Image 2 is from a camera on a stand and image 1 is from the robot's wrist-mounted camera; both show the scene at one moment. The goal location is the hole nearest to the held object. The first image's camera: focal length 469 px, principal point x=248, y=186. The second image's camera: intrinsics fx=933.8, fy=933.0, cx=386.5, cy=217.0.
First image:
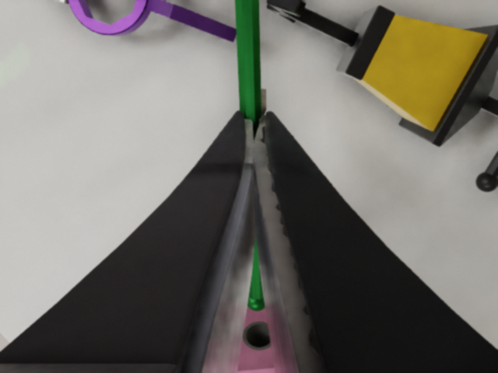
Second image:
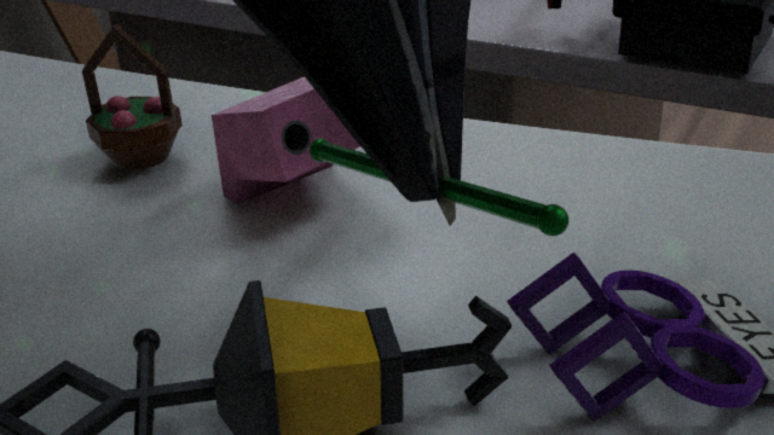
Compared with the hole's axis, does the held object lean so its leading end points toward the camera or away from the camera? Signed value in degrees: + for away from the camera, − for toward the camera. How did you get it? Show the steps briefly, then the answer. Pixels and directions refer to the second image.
Leading end at x=314, y=148
50 mm back along its center line: x=455, y=190
If it were straight, that would be at x=447, y=148
The difference has a component of 9.2 px away from the camera
At about 4.23 px/mm, that's 9.2 / 4.23 = 2.2 mm
Its rear end leans asin(2.2 / 50) = 3° that way, so its leading end points toward the camera
Answer: -3
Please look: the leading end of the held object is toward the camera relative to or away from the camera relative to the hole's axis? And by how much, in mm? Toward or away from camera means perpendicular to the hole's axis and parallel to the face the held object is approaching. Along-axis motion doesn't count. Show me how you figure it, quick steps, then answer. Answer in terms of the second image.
The second image: leading end at x=314, y=148, hole at x=296, y=137
The first image: leading end at x=257, y=308, hole at x=259, y=335
Let g be the gap along the axis, d the offset away from the second image's camera, and s the offset downward in the second image
s ≈ 2.6 mm
In the second image it looks 4.1 mm out along the axis: 0.48 g + 0.88 d - 0.01 s = 4.1
In the first image it looks -0.2 mm across the axis (right is positive): -0.95 d + 0.3 s = -0.2
Solving: g = 6.7 mm, d = 1.0 mm
Answer: 1.0 mm away
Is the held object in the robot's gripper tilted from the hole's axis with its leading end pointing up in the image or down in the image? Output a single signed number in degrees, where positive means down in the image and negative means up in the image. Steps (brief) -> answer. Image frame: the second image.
Leading end at x=314, y=148
50 mm back along its center line: x=455, y=190
If it were straight, that would be at x=447, y=148
The difference has a component of 42.9 px down in the image
At about 5.34 px/mm, that's 42.9 / 5.34 = 8.0 mm
Its rear end leans asin(8.0 / 50) = 9° that way, so its leading end points up in the image
Answer: -9
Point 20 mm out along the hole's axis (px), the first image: x=256, y=279
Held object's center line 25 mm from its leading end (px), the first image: x=254, y=217
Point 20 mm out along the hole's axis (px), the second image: x=340, y=136
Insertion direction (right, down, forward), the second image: [-0.56, -0.06, 0.83]
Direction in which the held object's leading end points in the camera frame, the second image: [-0.59, -0.22, 0.78]
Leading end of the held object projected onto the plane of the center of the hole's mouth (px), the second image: x=300, y=148
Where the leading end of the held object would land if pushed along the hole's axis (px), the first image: x=257, y=325
